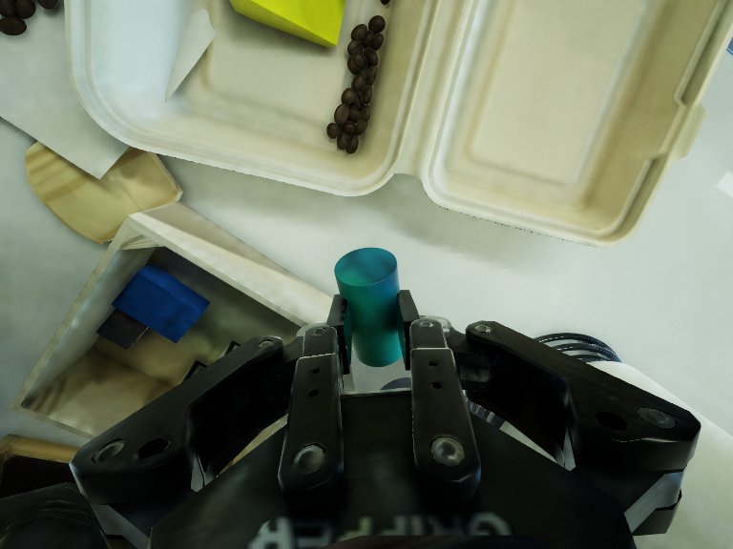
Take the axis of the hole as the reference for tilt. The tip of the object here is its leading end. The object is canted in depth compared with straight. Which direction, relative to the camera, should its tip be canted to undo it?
Toward the camera
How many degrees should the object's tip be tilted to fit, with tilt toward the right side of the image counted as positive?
11°
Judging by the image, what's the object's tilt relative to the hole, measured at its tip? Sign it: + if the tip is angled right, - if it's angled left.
-11°
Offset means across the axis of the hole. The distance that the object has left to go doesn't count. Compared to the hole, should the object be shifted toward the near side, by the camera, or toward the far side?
Toward the near side, 4 mm.
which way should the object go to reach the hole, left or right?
left
